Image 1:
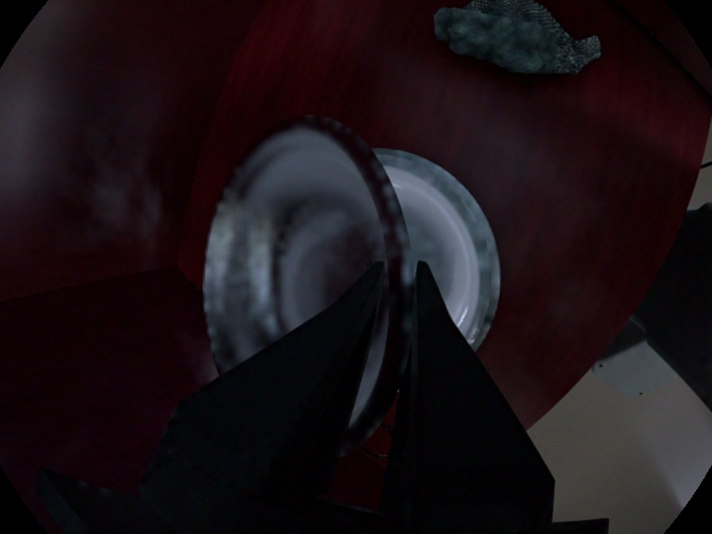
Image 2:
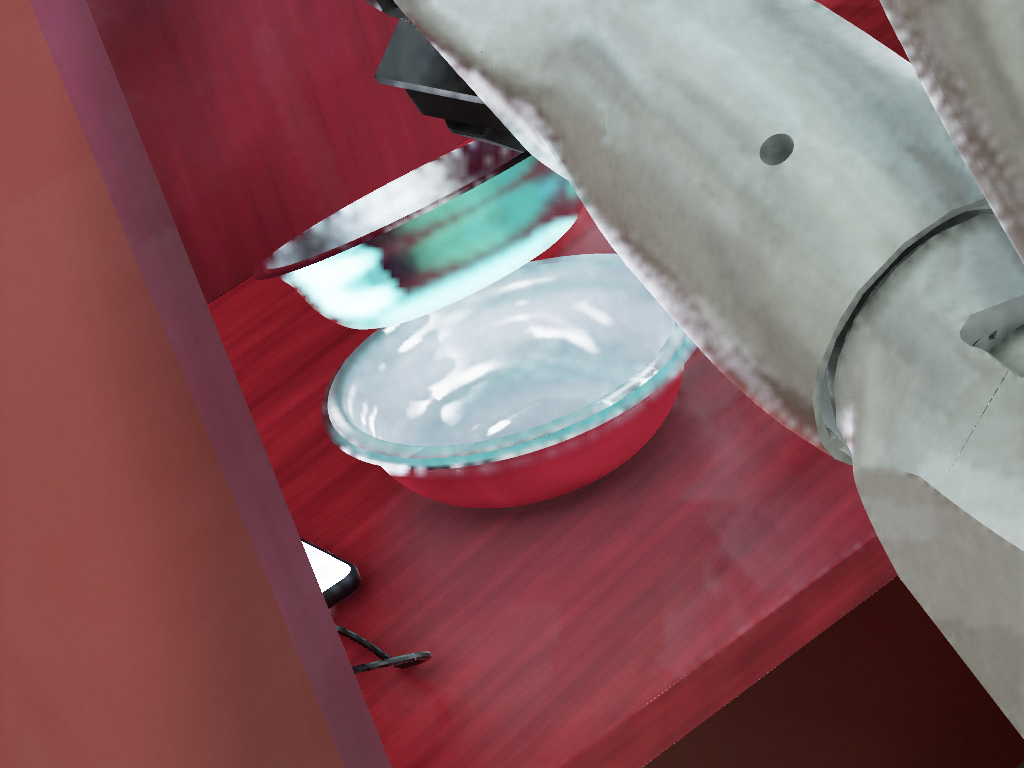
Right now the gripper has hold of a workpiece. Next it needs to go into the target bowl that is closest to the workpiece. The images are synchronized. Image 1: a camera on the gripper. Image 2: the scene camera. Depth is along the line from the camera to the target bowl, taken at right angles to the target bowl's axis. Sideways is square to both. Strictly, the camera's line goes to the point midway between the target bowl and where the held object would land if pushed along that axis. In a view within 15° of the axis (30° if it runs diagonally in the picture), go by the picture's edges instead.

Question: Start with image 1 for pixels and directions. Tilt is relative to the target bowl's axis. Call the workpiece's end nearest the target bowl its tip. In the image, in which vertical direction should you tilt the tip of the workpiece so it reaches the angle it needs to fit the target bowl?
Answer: Up
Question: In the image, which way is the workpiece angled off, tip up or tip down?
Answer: Tip down
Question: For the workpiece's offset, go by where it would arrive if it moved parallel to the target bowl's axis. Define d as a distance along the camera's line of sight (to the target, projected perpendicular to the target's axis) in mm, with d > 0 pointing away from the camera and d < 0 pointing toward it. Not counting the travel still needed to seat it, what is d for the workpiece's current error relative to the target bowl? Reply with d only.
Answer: 7
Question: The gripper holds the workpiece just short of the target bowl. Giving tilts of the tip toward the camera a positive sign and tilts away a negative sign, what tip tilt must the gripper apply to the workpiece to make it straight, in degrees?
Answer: -10°
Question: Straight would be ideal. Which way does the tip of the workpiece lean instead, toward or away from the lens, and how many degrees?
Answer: Toward the lens, 10°
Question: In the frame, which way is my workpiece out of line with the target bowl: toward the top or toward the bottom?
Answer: top
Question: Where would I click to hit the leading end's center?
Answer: (323, 288)
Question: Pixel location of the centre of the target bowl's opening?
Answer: (362, 279)
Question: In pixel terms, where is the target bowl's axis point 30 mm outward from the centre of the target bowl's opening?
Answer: (341, 288)
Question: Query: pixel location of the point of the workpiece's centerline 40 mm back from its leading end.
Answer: (266, 289)
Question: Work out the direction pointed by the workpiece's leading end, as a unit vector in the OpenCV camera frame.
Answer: [0.66, 0.03, 0.75]
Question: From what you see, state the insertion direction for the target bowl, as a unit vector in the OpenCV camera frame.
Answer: [0.45, -0.15, 0.88]
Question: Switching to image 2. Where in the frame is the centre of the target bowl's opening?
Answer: (507, 348)
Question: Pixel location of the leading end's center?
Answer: (469, 277)
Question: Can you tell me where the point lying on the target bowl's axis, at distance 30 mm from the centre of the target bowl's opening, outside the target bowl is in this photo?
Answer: (489, 292)
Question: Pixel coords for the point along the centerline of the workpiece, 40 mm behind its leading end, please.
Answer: (430, 200)
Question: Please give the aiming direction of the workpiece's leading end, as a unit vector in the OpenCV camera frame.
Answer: [0.44, 0.87, 0.19]
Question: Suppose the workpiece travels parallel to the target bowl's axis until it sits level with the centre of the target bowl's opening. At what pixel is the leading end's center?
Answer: (493, 347)
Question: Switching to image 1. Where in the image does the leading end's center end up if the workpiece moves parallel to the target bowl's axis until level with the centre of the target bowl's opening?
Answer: (352, 277)
